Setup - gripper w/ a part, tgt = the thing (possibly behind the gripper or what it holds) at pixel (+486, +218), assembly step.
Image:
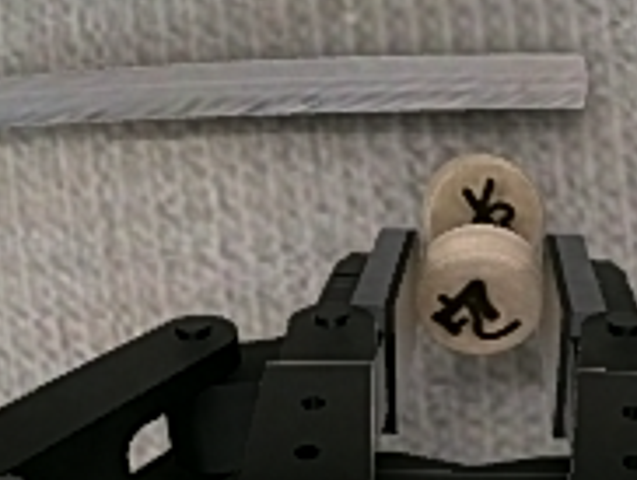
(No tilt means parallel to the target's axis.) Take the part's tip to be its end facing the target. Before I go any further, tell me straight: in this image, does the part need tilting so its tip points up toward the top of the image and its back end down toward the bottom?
No
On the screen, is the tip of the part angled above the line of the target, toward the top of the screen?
Yes
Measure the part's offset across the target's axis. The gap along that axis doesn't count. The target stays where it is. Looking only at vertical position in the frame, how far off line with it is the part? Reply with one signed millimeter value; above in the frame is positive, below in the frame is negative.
-10 mm
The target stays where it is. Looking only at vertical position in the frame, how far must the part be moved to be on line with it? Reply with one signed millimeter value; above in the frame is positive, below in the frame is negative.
+10 mm
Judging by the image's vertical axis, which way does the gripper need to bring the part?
Up
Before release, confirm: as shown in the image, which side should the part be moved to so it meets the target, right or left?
Right
